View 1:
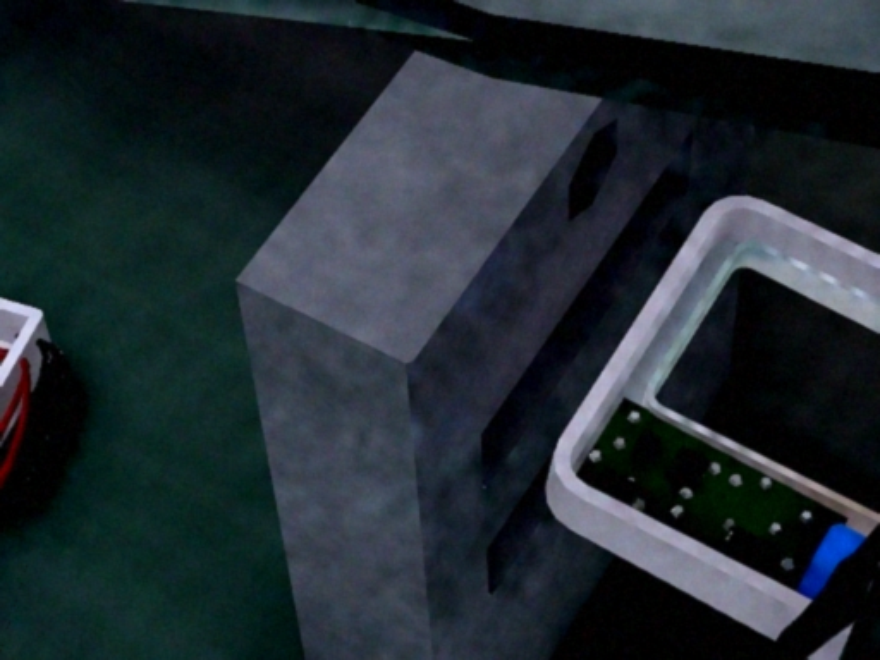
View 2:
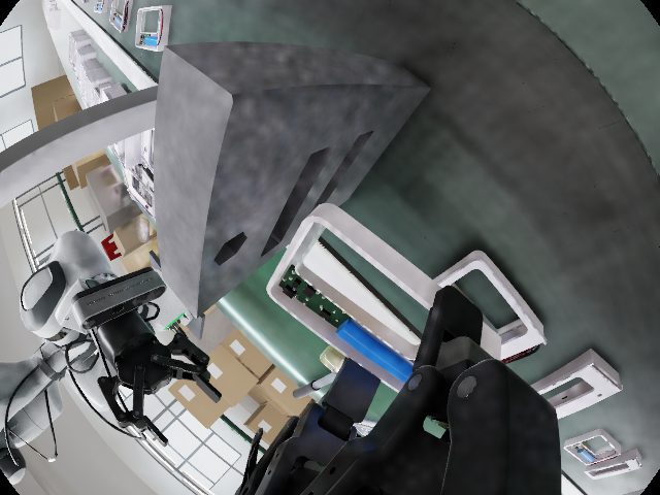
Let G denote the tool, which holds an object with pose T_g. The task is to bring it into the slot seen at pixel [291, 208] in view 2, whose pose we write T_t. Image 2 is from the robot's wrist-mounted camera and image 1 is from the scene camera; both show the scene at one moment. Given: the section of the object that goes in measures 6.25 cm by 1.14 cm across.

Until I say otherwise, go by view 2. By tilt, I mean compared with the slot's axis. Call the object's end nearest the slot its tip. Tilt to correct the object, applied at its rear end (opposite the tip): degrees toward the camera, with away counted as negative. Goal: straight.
4°

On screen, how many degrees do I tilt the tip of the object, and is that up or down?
6°, up

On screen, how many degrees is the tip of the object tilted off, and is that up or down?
6°, down

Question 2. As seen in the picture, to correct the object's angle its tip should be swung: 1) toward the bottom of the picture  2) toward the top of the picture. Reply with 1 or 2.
2

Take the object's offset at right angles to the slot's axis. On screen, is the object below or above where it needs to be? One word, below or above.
below
